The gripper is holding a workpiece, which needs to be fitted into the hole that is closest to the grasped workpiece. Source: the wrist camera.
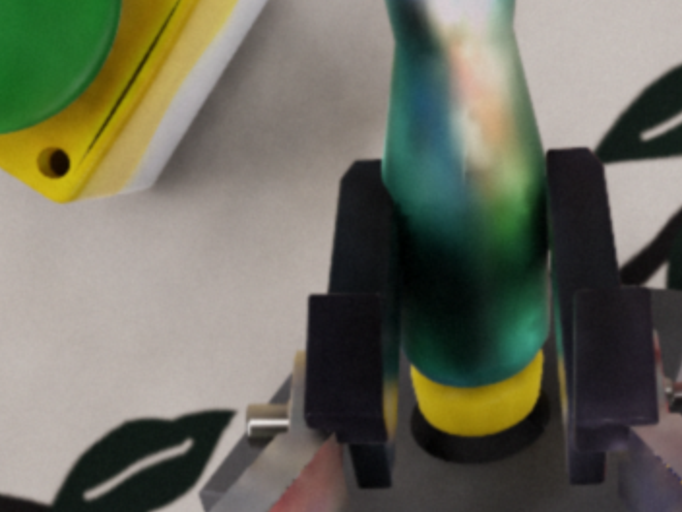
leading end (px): [480, 404]
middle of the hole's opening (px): [480, 414]
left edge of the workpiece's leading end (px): [420, 412]
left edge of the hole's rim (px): [408, 425]
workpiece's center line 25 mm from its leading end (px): [465, 292]
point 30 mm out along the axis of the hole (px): [461, 286]
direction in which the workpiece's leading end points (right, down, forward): [0.11, 0.86, 0.49]
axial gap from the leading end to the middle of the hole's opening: 4.0 mm
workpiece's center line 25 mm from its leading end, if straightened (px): [464, 296]
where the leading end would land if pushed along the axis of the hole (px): [482, 420]
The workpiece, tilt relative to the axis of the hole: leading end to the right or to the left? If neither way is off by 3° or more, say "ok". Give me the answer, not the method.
ok
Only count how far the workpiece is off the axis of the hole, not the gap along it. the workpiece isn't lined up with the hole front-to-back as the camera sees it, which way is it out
forward, toward the camera
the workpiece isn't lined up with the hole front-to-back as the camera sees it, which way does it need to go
back, away from the camera
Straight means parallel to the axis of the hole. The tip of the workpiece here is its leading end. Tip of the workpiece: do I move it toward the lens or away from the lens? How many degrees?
Away from the lens, 3°
